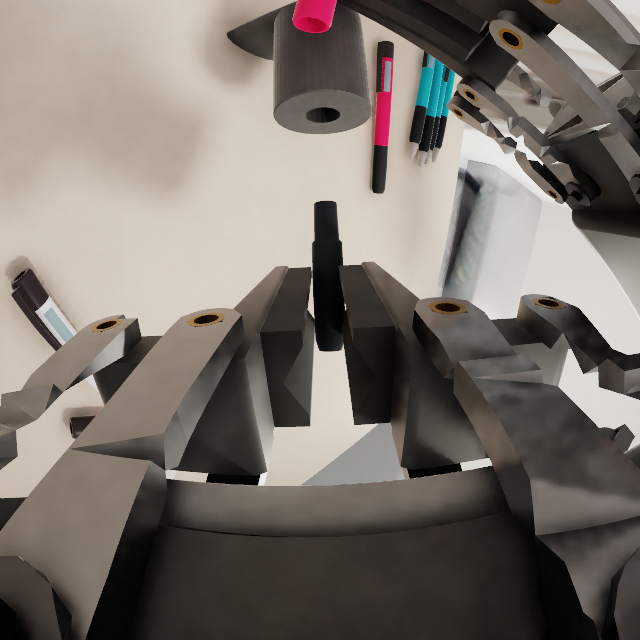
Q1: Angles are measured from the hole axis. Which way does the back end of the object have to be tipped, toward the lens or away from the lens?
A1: Away from the lens
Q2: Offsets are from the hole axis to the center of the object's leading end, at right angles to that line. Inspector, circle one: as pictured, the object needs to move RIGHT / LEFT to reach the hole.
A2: Right
